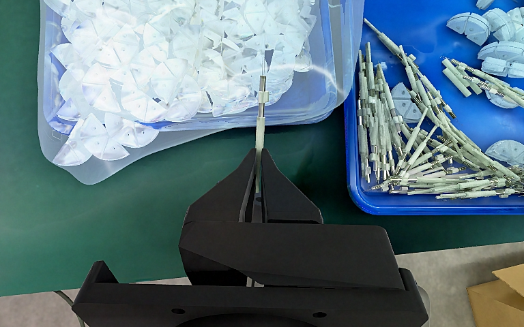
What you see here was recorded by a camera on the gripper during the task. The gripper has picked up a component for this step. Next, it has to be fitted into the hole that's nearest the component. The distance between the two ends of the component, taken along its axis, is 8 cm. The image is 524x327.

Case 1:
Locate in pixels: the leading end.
[257, 192]

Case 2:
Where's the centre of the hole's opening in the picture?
[259, 199]

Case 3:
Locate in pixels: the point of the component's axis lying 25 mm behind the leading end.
[259, 154]

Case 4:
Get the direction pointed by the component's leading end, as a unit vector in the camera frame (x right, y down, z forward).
[-0.05, 0.94, 0.35]

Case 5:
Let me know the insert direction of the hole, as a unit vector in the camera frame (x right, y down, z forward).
[-0.11, 0.90, 0.43]

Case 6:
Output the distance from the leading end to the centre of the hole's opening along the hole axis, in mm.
7

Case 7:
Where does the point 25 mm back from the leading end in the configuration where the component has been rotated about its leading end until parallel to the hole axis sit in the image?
[261, 155]

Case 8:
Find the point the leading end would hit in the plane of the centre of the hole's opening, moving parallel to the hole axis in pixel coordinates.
[256, 200]

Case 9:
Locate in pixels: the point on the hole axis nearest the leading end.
[260, 190]

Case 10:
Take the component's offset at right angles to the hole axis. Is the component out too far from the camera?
No

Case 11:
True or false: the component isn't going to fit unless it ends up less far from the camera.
False

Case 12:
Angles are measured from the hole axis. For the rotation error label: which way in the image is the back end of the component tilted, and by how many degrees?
Left, 4°

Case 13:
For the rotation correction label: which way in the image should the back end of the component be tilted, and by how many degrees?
Right, 4°

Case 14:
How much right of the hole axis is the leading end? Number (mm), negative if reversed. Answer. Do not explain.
-2

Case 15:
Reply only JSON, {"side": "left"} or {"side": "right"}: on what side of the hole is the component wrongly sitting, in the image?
{"side": "left"}

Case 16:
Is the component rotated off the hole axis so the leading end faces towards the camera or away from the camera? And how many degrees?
5 degrees towards
